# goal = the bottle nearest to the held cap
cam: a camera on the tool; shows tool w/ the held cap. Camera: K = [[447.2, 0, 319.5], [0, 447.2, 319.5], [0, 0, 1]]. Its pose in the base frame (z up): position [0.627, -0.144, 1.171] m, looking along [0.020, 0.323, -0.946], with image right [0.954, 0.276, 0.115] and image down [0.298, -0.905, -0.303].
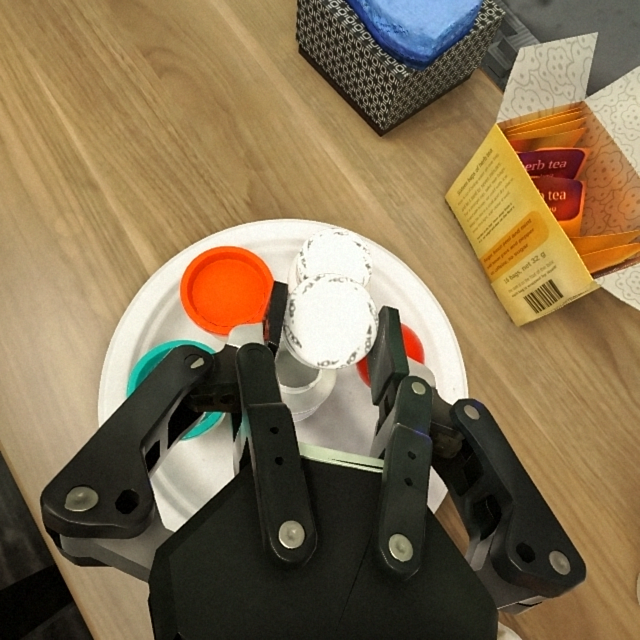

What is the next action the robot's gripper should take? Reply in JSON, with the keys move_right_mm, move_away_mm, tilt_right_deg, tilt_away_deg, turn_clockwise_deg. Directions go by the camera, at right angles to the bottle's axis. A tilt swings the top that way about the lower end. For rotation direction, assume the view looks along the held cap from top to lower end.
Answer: {"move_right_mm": -7.1, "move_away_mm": -13.3, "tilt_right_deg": -7, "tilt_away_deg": 8, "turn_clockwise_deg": 0}
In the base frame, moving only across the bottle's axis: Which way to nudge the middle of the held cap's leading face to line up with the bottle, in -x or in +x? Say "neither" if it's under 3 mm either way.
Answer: -x
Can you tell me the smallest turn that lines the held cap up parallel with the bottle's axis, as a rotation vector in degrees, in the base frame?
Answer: [-8, -7, 0]
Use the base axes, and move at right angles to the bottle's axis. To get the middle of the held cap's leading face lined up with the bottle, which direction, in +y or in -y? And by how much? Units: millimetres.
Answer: 13 mm -y
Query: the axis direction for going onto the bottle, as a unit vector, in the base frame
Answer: [0.00, 0.00, -1.00]
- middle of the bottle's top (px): (295, 358)
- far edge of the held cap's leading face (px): (338, 286)
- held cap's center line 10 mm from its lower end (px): (328, 322)
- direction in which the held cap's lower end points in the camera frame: [-0.19, 0.13, 0.97]
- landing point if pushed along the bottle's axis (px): (318, 337)
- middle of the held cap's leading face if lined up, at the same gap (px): (298, 348)
